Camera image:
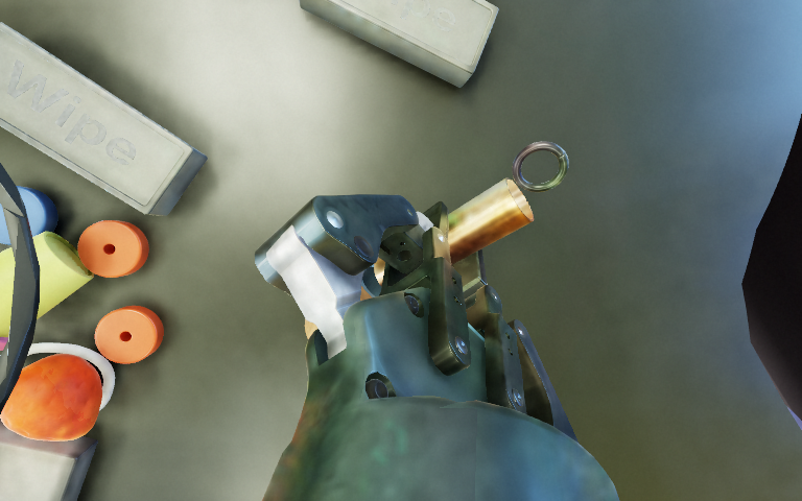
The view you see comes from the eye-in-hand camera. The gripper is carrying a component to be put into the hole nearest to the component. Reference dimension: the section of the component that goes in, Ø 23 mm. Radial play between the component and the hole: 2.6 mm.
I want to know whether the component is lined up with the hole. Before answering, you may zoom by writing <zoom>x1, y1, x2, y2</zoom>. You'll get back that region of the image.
<zoom>280, 80, 520, 320</zoom>
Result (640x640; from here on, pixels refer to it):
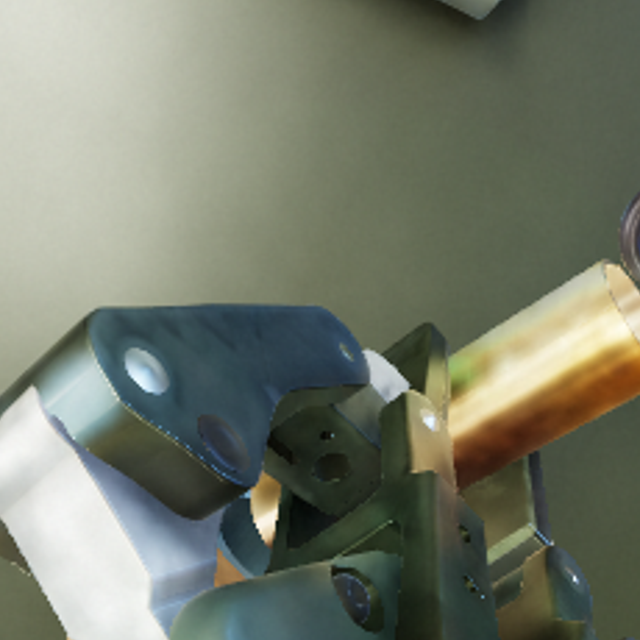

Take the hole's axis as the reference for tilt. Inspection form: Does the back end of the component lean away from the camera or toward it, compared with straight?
The back end leans 6° toward the camera.

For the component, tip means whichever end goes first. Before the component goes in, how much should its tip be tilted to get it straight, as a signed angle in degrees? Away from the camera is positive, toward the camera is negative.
-6°

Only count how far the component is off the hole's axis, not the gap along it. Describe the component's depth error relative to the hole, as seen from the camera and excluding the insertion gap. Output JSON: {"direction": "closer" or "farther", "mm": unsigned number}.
{"direction": "farther", "mm": 4.1}

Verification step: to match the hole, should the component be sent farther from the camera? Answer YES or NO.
NO

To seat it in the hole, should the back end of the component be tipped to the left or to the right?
left

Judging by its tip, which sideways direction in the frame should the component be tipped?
Right
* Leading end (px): [290, 521]
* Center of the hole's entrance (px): [278, 545]
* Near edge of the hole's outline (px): [255, 577]
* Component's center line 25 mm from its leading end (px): [379, 469]
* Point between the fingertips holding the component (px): [443, 408]
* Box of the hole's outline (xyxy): [219, 498, 335, 597]
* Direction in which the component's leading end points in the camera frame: [-0.73, 0.45, 0.52]
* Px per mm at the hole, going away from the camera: 2.6
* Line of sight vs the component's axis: 55°
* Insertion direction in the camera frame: [-0.53, 0.72, 0.45]
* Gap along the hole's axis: 4.1 mm
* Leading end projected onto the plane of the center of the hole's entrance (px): [280, 534]
